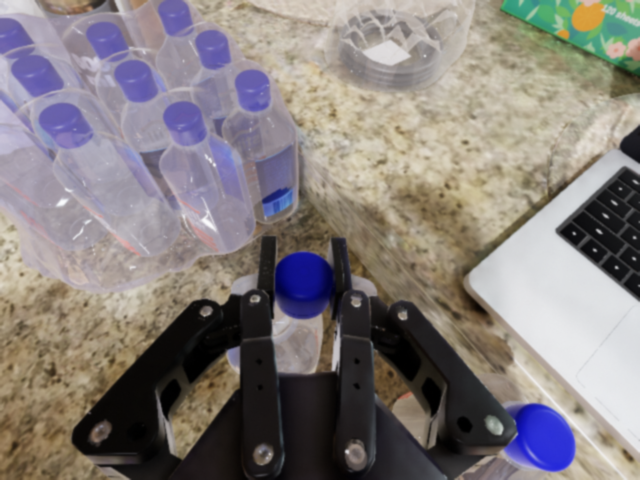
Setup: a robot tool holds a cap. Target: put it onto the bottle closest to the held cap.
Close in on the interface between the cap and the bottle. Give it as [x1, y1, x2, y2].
[210, 200, 400, 390]
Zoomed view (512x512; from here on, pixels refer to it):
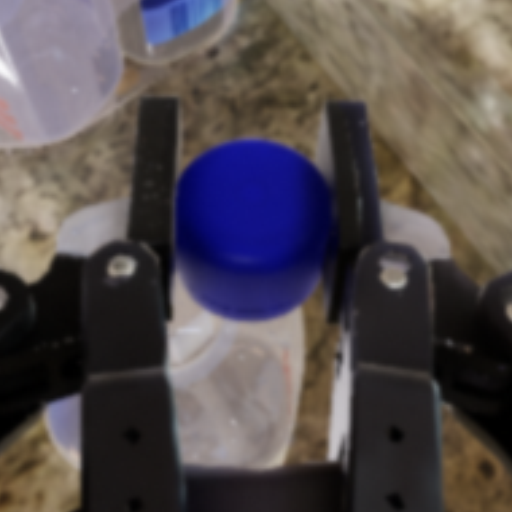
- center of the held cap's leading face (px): (249, 254)
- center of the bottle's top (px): (157, 288)
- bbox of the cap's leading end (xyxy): [174, 193, 324, 322]
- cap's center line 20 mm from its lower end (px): (253, 194)
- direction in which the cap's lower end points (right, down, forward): [-0.07, 0.66, 0.75]
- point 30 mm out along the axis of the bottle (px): (143, 239)
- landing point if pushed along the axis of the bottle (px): (249, 274)
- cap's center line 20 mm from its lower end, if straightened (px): (250, 218)
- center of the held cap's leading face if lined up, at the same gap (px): (152, 270)

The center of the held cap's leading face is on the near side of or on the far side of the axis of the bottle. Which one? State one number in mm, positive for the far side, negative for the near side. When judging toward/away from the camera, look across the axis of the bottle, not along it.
0.0

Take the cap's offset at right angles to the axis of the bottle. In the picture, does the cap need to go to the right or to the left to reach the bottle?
It needs to go to the left.

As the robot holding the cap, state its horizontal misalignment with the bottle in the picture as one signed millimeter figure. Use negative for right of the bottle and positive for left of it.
-19.0 mm

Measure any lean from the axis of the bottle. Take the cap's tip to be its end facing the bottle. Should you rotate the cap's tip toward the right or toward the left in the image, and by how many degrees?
Toward the right, 3°

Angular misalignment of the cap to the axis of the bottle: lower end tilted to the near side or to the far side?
near side

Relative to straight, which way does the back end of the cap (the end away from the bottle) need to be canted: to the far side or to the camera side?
Camera side
